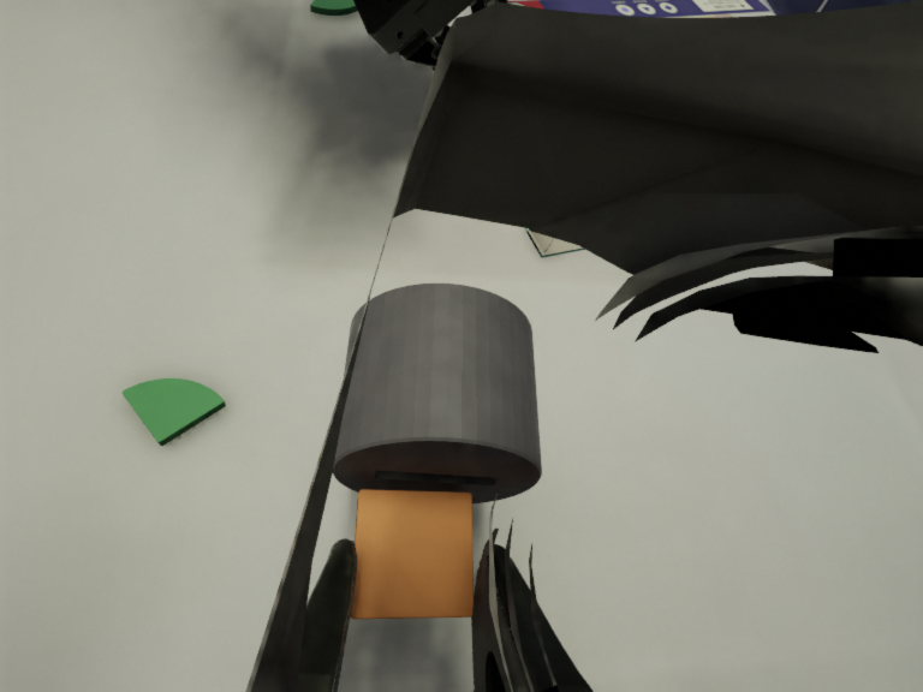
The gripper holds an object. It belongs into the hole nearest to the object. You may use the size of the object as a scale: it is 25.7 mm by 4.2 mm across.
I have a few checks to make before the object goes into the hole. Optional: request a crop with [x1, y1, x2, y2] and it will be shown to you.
[290, 360, 600, 670]
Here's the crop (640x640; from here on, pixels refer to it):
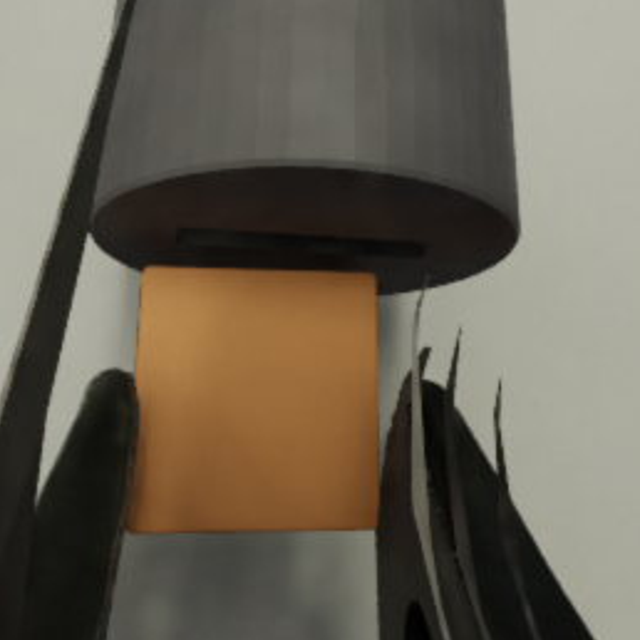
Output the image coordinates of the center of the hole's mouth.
[304, 243]
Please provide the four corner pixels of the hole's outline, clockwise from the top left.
[177, 227], [433, 242], [422, 258], [175, 243]
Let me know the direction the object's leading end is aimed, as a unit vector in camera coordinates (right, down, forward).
[-0.01, -0.91, 0.42]
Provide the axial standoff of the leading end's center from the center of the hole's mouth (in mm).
1.8 mm
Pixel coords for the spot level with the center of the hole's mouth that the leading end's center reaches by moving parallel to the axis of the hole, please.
[260, 256]
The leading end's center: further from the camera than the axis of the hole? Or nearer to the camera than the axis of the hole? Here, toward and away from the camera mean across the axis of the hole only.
further
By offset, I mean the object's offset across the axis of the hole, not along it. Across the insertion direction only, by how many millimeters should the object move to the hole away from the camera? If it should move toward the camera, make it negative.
-5.2 mm
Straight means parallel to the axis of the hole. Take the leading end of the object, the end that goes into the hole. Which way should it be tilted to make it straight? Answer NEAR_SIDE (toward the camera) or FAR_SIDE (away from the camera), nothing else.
FAR_SIDE
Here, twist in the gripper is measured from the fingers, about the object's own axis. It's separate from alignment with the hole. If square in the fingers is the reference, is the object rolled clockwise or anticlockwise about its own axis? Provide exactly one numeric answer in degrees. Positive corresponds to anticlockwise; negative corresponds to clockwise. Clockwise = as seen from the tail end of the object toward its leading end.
-2
